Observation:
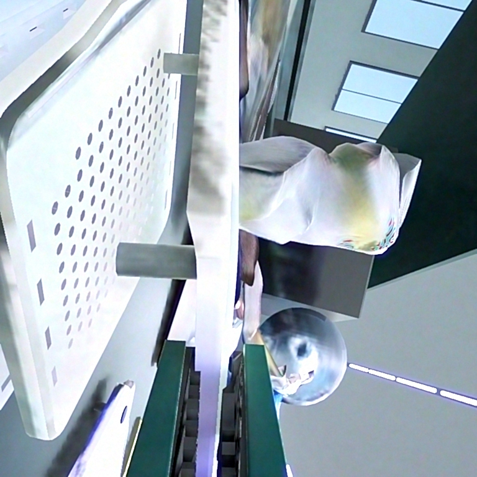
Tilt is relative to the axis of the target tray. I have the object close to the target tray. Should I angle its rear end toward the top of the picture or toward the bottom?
Bottom

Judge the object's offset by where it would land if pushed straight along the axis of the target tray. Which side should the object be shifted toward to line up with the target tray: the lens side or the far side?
the far side

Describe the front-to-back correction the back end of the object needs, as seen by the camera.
Leaning toward the camera

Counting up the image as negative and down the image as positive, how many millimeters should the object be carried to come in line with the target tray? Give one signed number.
-16.2 mm

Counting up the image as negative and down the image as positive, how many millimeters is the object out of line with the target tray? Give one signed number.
+16.2 mm
